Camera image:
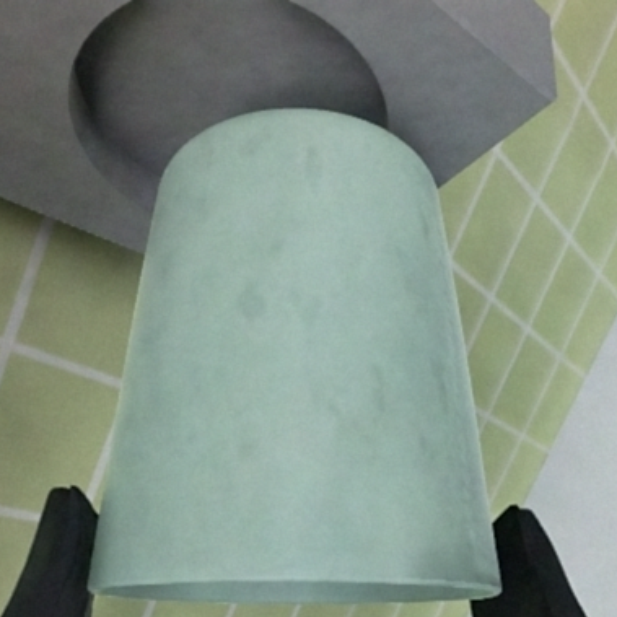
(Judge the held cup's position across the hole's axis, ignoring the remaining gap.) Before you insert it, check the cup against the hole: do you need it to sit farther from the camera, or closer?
Closer
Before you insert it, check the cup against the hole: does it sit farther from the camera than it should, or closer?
Farther
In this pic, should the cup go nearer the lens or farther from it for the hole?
Nearer
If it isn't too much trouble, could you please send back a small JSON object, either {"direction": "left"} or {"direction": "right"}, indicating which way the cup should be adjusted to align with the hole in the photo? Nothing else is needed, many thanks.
{"direction": "left"}
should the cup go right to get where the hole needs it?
no
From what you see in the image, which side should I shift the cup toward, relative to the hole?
The left
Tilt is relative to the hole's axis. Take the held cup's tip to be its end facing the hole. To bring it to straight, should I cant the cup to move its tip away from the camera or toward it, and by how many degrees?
Tip away from the camera, 5°
